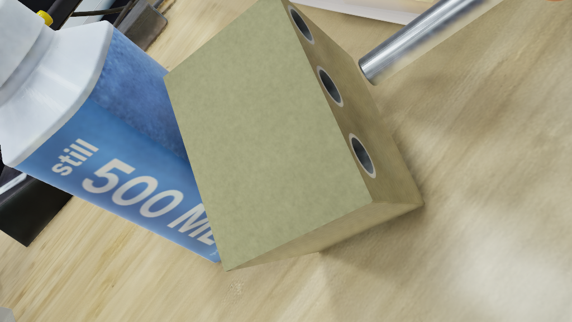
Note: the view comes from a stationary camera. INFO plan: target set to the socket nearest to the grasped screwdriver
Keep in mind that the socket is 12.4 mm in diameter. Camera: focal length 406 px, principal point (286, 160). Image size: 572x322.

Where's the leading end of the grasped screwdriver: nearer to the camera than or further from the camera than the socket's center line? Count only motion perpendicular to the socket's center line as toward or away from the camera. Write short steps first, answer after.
Leading end at (366, 73), socket at (330, 86)
Gap along the axis ≈ 10.8 mm
Pushed straight in, it lands at (338, 91)
Its miss has a component of 4.2 px further from the camera
Scale that way ≈ 0.69 px/mm
Offset = 4.2 / 0.69 = 6.1 mm
Answer: further
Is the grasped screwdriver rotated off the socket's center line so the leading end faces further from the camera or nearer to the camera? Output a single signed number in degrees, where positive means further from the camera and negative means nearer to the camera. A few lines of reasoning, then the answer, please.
If it were straight, the grasped screwdriver would be seen about 82° from end-on
It's seen about 79° from end-on
Its tail end leans 82 - 79 = 3° nearer to the camera, so its leading end points further from the camera
Answer: 3
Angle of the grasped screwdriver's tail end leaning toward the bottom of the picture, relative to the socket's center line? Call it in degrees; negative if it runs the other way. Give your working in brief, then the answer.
Leading end at (366, 73)
30 mm back along its center line: (453, 12)
If it were straight, that would be at (455, 17)
The difference has a component of 5.8 px toward the top of the picture
At about 3.45 px/mm, that's 5.8 / 3.45 = 1.7 mm
Its tail end leans asin(1.7 / 30) = 3° that way, so its leading end points toward the bottom of the picture
Answer: -3
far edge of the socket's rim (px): (334, 84)
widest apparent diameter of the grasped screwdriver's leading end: 32 px
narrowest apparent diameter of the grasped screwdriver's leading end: 6 px
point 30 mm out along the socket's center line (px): (417, 31)
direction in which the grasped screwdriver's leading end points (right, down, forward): [-0.74, 0.49, 0.45]
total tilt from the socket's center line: 4 degrees
